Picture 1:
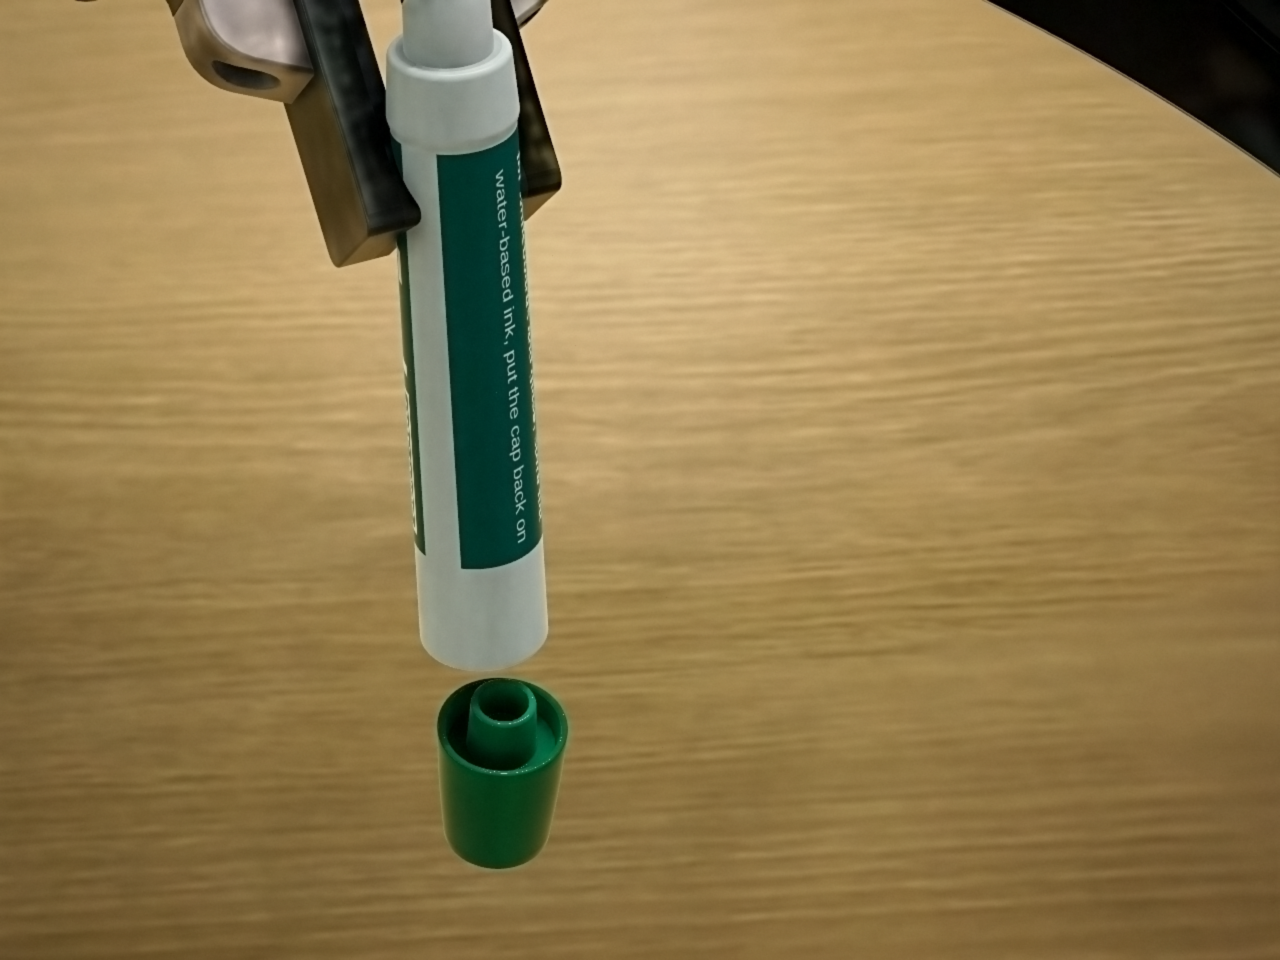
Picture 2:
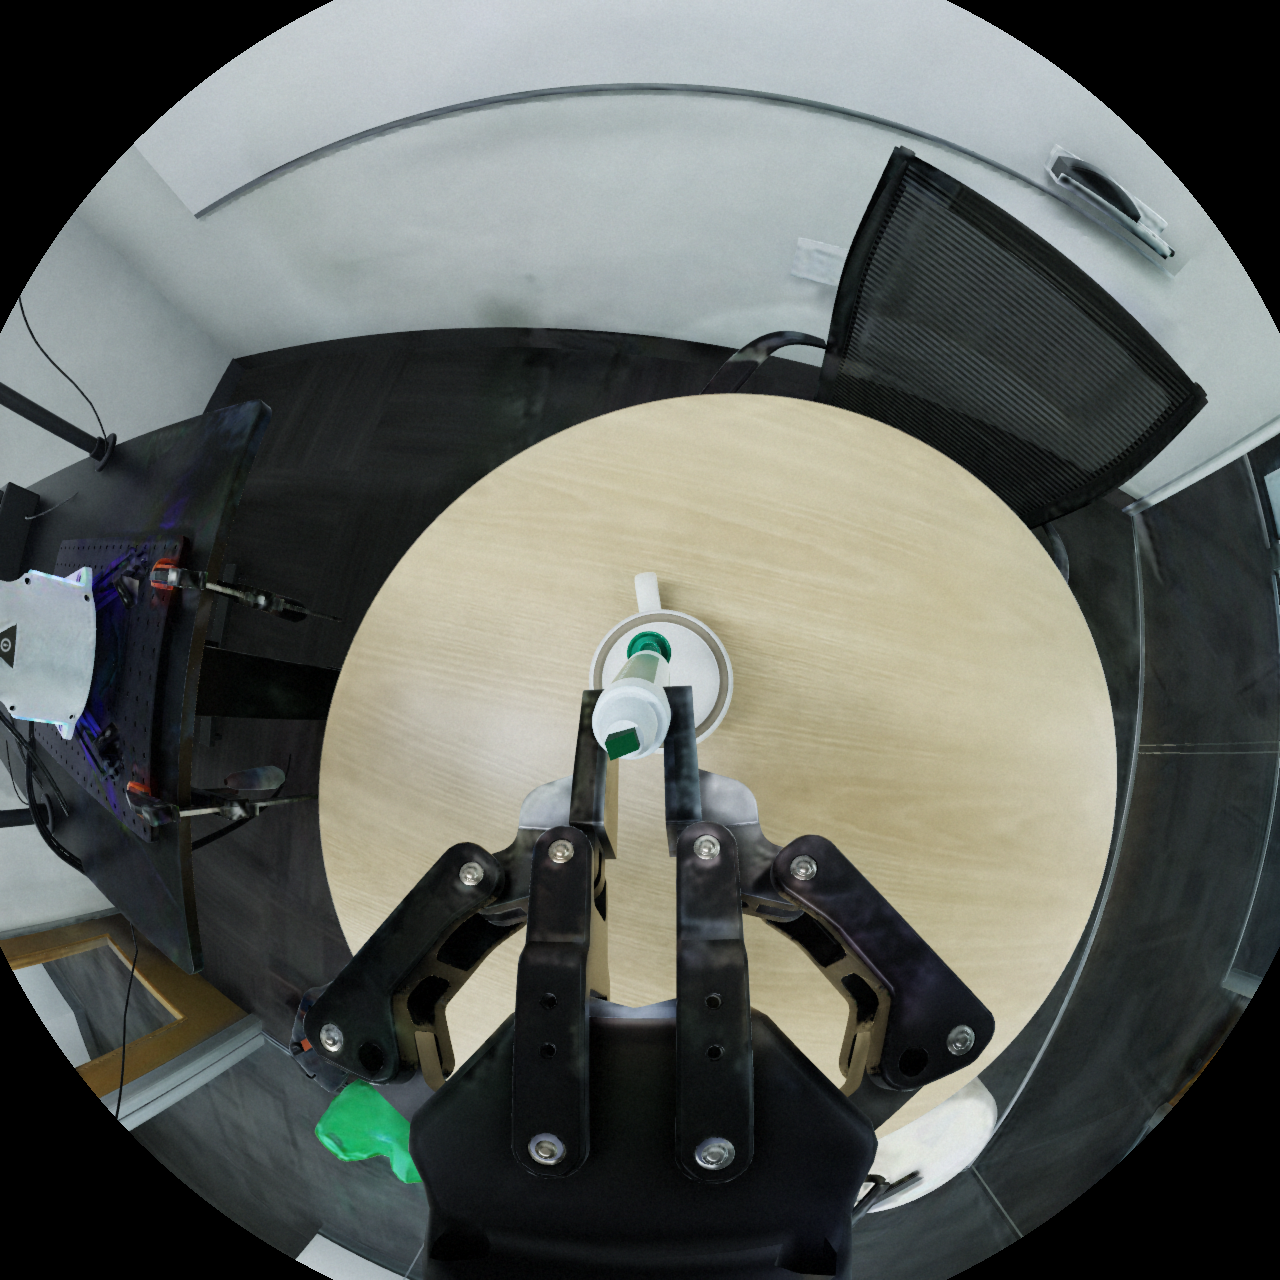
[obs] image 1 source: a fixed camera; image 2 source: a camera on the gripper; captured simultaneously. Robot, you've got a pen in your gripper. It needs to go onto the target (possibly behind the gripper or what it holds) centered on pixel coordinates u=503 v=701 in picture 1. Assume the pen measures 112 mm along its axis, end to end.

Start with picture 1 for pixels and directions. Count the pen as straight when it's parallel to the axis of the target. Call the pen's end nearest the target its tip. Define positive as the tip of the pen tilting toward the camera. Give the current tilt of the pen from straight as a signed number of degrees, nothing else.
11

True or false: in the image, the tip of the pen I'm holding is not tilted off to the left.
True

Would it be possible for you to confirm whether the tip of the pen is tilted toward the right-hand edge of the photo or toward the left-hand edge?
It is tilted toward the right-hand edge.

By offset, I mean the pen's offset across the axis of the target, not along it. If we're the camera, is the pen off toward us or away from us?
away from us

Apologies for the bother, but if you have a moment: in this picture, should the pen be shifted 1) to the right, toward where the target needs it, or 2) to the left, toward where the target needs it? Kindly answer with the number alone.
1
